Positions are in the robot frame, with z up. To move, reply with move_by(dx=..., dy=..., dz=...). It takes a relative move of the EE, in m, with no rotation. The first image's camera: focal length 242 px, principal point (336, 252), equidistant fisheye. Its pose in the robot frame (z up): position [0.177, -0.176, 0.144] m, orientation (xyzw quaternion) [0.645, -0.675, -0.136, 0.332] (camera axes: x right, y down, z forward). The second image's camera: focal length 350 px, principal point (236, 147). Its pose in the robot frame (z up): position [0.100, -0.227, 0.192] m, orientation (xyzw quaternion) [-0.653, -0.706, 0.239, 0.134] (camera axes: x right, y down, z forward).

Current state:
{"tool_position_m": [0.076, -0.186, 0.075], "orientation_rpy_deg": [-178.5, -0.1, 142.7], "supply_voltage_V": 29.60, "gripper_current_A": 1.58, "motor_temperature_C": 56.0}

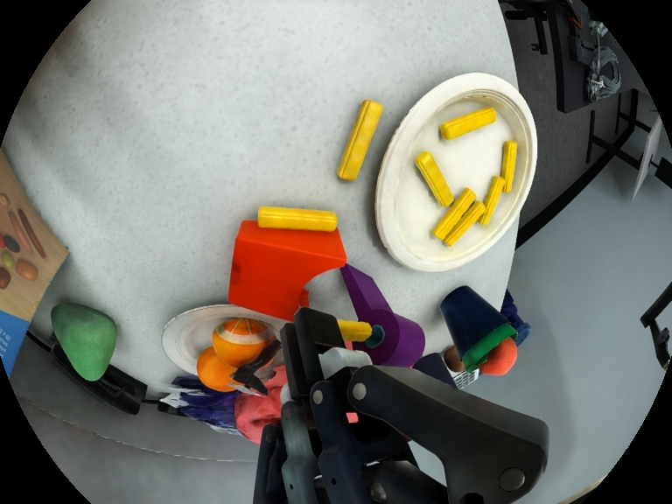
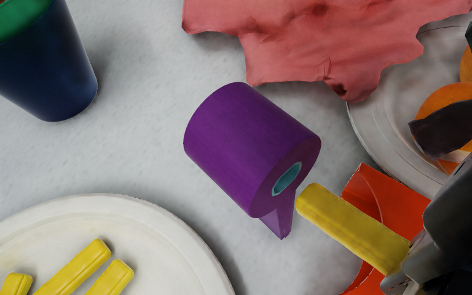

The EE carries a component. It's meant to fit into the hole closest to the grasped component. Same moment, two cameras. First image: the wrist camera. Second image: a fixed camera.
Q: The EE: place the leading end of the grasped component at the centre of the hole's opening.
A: move_by(dx=-0.005, dy=-0.006, dz=0.002)
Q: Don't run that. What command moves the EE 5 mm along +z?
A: move_by(dx=0.000, dy=0.000, dz=0.005)
